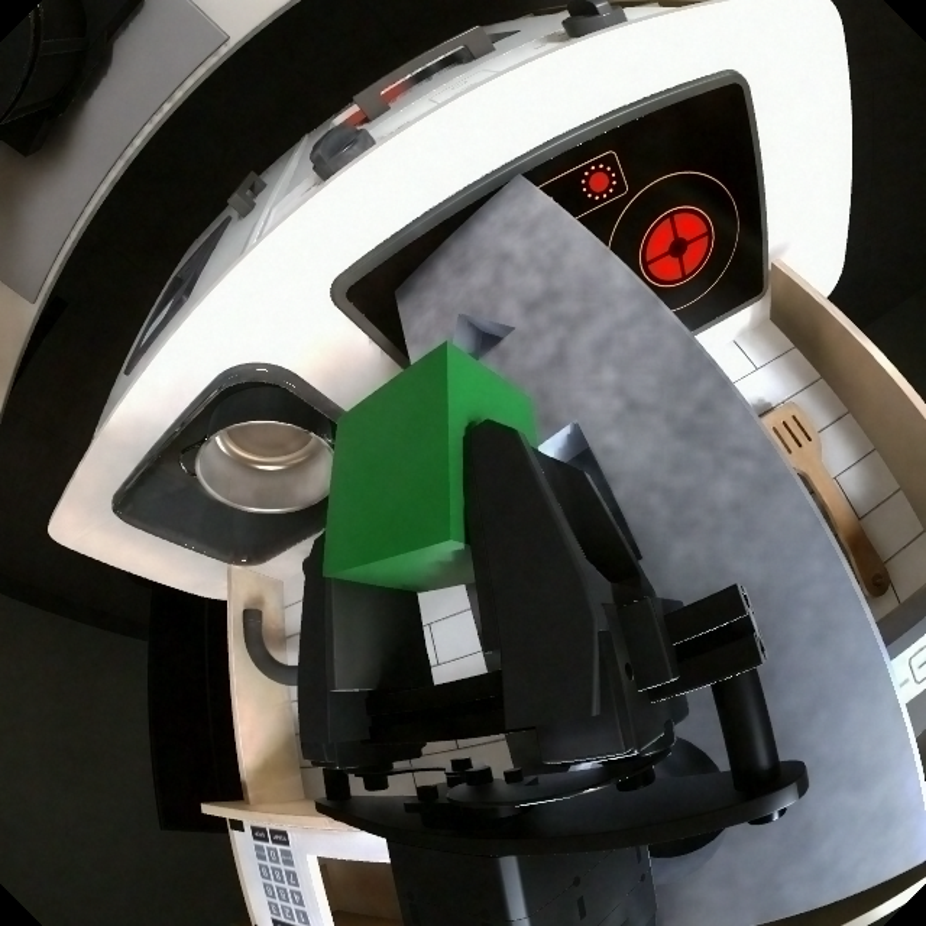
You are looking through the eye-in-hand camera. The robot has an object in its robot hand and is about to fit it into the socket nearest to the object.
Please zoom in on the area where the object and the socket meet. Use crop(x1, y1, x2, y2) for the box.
crop(230, 260, 720, 750)
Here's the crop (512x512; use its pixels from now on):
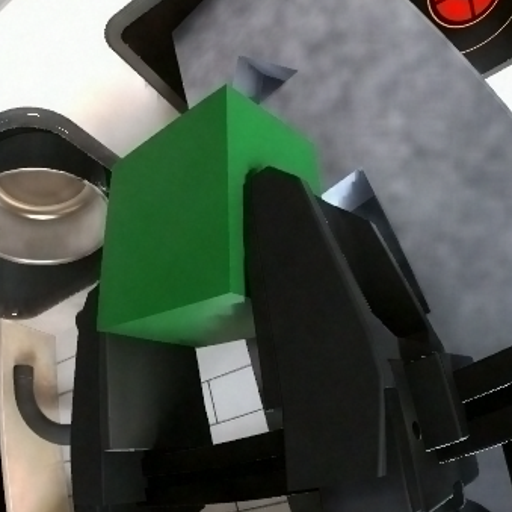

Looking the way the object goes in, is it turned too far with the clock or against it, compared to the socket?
With it

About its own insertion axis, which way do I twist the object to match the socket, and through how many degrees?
Counterclockwise, through 15 degrees.

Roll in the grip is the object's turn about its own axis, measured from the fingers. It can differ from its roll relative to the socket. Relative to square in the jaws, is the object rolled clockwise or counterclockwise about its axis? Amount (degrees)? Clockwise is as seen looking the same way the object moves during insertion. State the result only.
clockwise, 10°

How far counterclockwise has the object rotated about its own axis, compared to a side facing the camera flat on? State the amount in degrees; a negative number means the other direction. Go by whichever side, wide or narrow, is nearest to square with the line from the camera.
31

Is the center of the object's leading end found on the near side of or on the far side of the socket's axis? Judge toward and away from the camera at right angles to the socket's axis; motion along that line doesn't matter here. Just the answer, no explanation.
far side

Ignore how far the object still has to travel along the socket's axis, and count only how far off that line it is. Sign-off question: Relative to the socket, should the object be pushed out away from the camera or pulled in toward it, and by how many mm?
In toward the camera, 2 mm

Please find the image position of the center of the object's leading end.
[254, 250]

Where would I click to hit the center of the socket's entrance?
[325, 276]

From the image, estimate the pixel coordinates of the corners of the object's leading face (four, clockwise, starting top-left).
[198, 203], [314, 144], [335, 319], [198, 348]

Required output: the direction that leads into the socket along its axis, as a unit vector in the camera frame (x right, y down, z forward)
[0.67, 0.30, 0.68]

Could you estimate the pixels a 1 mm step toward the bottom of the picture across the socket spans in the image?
3.9

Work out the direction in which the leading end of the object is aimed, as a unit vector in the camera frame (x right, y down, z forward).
[0.68, 0.31, 0.66]

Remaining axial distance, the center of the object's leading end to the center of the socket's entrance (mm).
26 mm

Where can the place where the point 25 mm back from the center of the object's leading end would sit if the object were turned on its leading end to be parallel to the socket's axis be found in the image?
[164, 216]

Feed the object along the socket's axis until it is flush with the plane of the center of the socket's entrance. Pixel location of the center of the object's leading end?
[318, 274]
